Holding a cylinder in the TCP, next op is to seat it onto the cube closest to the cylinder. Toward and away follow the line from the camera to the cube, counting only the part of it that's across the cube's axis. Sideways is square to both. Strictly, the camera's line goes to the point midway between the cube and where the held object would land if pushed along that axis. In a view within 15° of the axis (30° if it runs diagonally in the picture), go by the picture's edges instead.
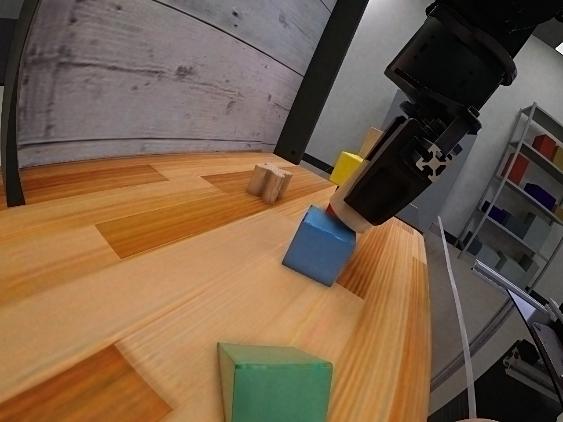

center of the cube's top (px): (331, 223)
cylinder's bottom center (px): (348, 214)
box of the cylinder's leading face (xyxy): [328, 196, 365, 234]
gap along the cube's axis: 4.9 mm
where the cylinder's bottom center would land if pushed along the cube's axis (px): (344, 222)
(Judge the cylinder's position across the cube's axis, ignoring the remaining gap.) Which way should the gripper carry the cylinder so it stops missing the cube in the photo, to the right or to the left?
It should carry it to the left.
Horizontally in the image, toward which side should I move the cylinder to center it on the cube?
The left.
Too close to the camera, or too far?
Too far.
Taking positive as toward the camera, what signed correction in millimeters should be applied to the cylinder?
+12.0 mm
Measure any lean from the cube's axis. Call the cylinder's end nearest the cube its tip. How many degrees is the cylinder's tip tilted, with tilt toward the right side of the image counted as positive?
-16°
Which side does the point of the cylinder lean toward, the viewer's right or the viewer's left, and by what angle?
The viewer's left, 16°
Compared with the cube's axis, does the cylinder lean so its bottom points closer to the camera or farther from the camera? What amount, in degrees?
farther, 4°
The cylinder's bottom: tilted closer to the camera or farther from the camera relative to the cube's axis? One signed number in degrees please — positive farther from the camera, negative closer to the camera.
4
